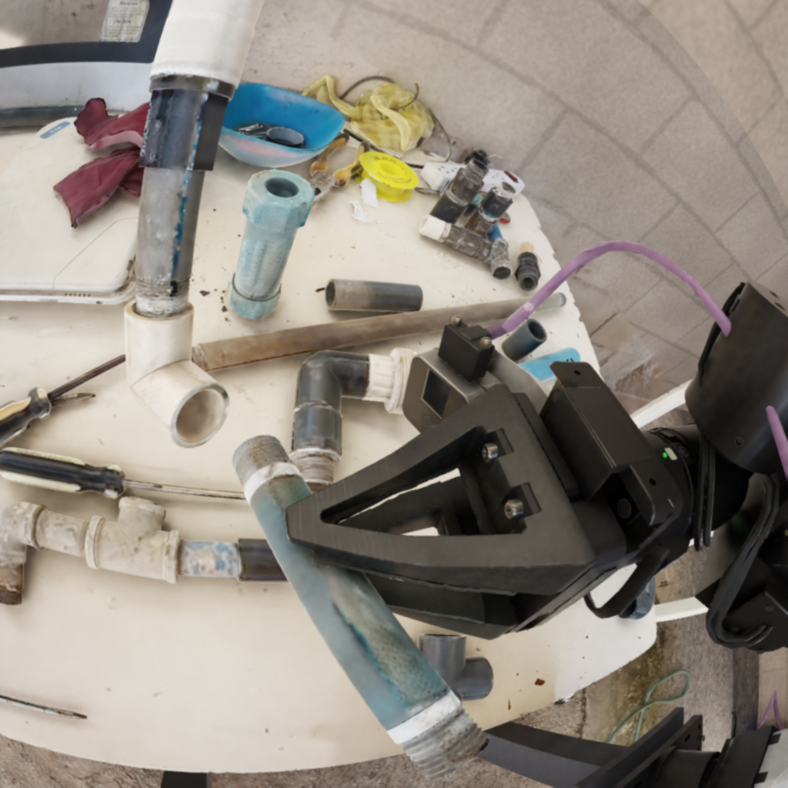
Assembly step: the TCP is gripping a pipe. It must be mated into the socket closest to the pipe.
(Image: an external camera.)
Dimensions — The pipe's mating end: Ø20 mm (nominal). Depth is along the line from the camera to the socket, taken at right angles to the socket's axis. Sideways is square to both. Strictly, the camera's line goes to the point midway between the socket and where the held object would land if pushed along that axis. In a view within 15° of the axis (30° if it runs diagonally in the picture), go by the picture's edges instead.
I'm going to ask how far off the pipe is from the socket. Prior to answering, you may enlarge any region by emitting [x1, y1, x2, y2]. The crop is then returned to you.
[160, 310, 470, 620]
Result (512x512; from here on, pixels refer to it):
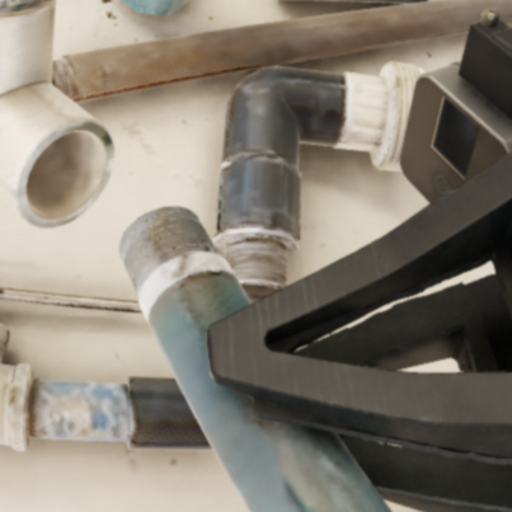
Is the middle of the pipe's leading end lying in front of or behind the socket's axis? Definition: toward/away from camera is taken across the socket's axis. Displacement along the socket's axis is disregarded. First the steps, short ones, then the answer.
Leading end at (159, 238), socket at (67, 176)
Gap along the axis ≈ 17.7 mm
Pushed straight in, it lands at (111, 198)
Its miss has a component of 48.0 px away from the viewer
Scale that way ≈ 2.77 px/mm
Offset = 48.0 / 2.77 = 17.3 mm
Final answer: Behind
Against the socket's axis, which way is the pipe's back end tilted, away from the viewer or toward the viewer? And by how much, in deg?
9° toward
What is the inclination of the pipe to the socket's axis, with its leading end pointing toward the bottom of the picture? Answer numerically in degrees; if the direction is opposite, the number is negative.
-19
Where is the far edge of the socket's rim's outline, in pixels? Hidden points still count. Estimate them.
(90, 196)
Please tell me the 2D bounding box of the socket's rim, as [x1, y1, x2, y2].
[28, 132, 105, 217]
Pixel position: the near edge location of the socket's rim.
(42, 153)
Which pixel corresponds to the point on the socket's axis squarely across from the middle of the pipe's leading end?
(116, 219)
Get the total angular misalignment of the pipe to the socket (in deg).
21
